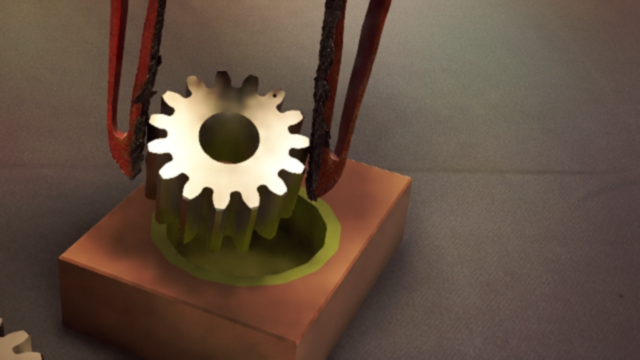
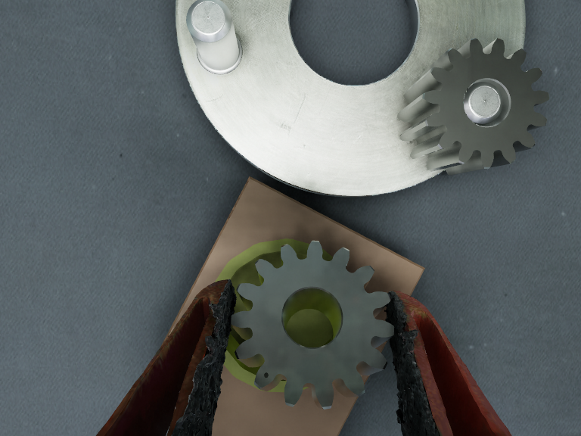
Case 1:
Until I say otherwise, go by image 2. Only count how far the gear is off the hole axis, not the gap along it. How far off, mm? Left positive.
-7 mm
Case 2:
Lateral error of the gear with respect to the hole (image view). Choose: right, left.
Right
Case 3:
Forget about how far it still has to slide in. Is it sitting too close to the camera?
No
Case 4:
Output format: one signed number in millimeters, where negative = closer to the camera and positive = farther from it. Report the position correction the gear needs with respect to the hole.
-3
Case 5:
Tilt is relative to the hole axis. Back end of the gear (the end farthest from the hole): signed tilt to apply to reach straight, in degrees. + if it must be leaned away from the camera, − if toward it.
28°
